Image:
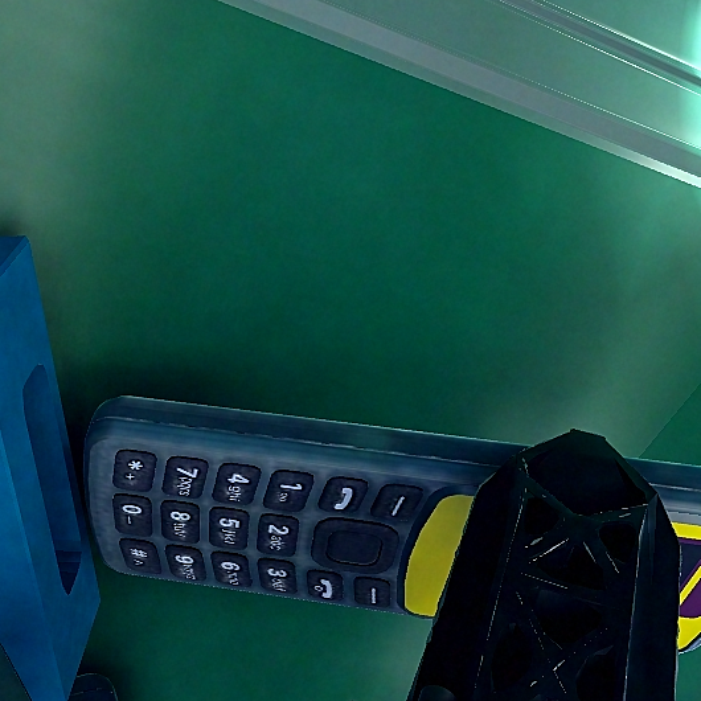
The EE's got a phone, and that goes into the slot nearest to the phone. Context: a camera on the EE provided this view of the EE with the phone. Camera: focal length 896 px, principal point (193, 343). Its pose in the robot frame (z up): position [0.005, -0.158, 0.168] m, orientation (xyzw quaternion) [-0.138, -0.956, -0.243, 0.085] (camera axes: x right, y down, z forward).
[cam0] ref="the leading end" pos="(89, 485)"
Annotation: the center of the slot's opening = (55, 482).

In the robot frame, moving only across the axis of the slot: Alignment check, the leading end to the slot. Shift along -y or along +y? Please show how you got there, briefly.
Move toward the bottom of the picture ≈ -0.6 mm, along [0.33, 0.75, 0.57]
Move to the far side ≈ -11.6 mm, along [-0.21, 0.65, -0.73]
y: -0.6 × 0.75 + -11.6 × 0.65 = -8.0 mm
So: -y
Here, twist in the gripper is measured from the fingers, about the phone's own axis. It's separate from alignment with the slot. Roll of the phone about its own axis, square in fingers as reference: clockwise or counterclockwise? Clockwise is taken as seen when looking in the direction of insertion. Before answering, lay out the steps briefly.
Across its leading end, its midline runs from (82, 507) to (95, 465)
Square in the fingers, that would run from (82, 503) to (95, 468)
So it's rolled about 11° counterclockwise
So: Counterclockwise
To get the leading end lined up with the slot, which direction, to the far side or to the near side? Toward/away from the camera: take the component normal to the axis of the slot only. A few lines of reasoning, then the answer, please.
Leading end at (89, 485), slot at (55, 482)
Gap along the axis ≈ 3.2 mm
Pushed straight in, it lands at (73, 485)
Its miss has a component of 18.9 px to the far side
Scale that way ≈ 1.63 px/mm
Offset = 18.9 / 1.63 = 11.6 mm
So: Near side
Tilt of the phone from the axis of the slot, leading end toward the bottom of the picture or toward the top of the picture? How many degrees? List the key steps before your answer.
Leading end at (89, 485)
50 mm back along its center line: (339, 519)
If it were straight, that would be at (341, 489)
The difference has a component of 30.3 px toward the bottom of the picture
At about 5.27 px/mm, that's 30.3 / 5.27 = 5.7 mm
Its back end leans asin(5.7 / 50) = 7° that way, so its leading end points toward the top of the picture
So: Up, 7°
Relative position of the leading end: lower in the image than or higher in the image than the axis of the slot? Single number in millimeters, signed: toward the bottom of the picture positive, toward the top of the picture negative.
0.6
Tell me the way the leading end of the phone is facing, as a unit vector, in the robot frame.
[0.89, -0.26, -0.38]
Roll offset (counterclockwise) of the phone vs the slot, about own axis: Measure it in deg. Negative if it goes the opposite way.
15
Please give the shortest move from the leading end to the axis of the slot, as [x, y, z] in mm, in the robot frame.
[2.3, -7.9, 8.2]
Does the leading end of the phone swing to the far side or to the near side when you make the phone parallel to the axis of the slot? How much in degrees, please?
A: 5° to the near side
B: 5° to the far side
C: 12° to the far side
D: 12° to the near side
B
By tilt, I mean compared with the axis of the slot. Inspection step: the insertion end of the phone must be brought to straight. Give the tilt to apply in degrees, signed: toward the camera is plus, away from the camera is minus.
-5°
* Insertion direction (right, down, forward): [-0.98, 0.01, 0.18]
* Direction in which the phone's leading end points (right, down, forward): [-0.99, -0.11, 0.12]
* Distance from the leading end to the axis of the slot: 11.6 mm
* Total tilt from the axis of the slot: 8°
